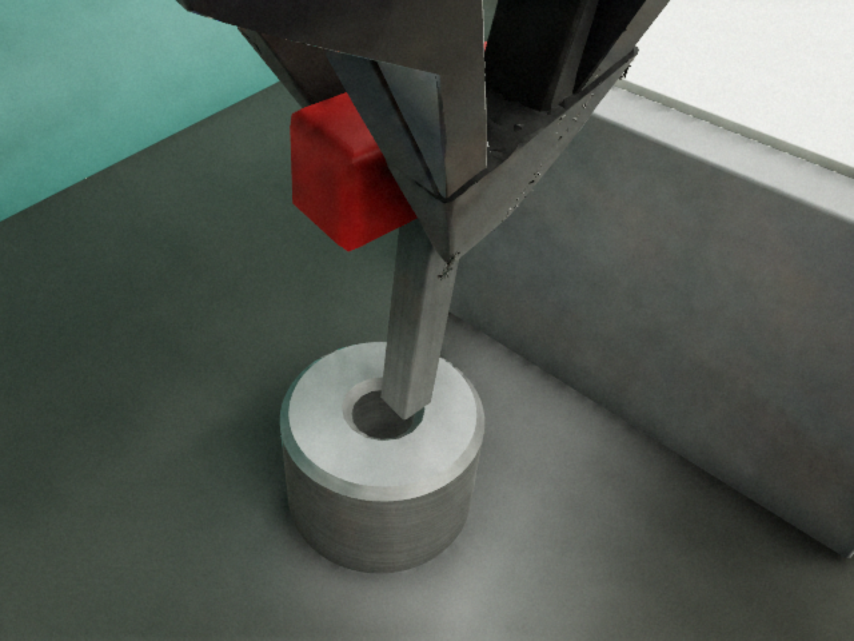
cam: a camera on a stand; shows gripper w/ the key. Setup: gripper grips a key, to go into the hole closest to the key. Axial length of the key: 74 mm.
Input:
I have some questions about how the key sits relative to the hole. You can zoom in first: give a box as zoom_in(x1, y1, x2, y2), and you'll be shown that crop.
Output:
zoom_in(270, 250, 530, 510)
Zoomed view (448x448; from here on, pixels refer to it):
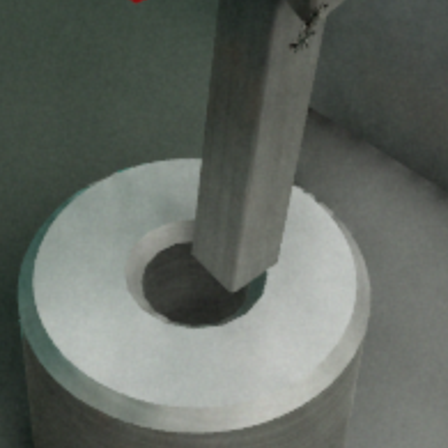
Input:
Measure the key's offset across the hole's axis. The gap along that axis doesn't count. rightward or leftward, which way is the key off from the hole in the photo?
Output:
rightward
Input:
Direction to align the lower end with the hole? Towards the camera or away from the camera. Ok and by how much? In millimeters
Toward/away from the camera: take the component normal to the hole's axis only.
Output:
1.3 mm away
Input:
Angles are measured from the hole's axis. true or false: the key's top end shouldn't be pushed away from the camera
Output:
false
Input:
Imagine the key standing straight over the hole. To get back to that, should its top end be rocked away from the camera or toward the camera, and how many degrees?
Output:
Away from the camera, 6 degrees.
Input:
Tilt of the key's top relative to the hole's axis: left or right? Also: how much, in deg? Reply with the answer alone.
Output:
3° right
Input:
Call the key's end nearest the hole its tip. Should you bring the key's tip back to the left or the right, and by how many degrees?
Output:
The right, 3°
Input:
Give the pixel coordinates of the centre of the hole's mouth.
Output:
(196, 271)
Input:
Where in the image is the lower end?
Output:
(234, 258)
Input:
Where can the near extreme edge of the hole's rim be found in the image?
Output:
(192, 324)
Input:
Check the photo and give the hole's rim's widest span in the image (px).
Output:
131
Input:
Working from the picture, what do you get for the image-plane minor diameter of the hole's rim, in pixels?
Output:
100
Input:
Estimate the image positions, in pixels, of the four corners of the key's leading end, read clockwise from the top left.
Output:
(187, 253), (237, 221), (280, 263), (230, 297)
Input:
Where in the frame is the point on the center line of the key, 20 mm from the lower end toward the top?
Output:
(250, 152)
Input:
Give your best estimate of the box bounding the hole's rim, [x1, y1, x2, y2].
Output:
[130, 223, 261, 324]
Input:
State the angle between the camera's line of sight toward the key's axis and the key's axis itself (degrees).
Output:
36
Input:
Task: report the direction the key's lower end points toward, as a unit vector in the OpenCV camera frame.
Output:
[-0.11, 0.66, 0.74]
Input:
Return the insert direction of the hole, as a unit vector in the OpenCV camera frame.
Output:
[-0.06, 0.73, 0.68]
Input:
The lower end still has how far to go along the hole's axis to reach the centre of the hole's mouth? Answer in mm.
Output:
4.4 mm
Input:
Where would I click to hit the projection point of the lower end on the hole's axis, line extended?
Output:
(197, 248)
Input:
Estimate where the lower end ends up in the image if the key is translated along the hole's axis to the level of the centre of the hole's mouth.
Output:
(232, 281)
